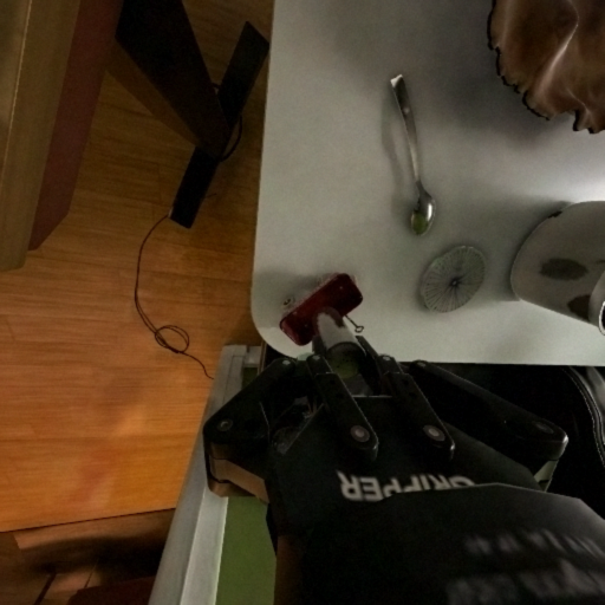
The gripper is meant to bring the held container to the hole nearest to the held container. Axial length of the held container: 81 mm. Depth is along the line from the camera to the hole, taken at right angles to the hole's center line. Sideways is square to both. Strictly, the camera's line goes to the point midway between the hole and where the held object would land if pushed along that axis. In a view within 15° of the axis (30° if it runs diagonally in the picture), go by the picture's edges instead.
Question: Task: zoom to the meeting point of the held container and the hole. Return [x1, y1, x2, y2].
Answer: [250, 230, 430, 410]
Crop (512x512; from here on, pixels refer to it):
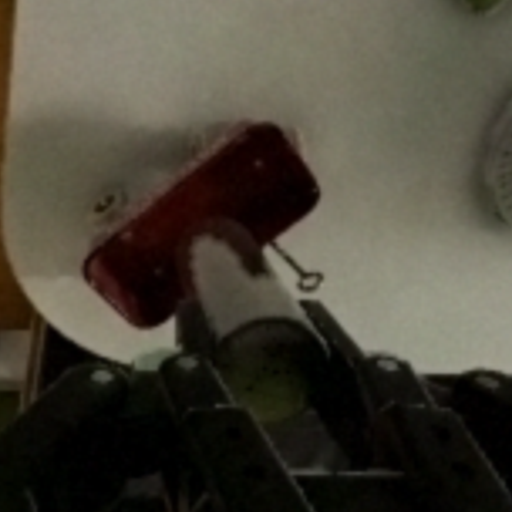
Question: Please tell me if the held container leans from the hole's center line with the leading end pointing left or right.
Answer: Right
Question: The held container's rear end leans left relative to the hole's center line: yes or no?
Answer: Yes
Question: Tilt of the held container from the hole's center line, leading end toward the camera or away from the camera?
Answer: Away
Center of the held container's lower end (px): [215, 254]
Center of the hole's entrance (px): [203, 233]
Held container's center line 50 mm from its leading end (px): [242, 314]
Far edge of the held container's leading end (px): [233, 286]
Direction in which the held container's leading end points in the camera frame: [-0.05, -0.28, 0.96]
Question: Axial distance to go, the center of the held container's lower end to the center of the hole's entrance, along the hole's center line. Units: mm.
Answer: Unclear at this size: probably 3 to 28 mm. A closer look would settle it.
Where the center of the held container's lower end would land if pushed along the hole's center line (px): [202, 233]
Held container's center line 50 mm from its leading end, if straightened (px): [261, 333]
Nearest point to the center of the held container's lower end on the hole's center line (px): [215, 254]
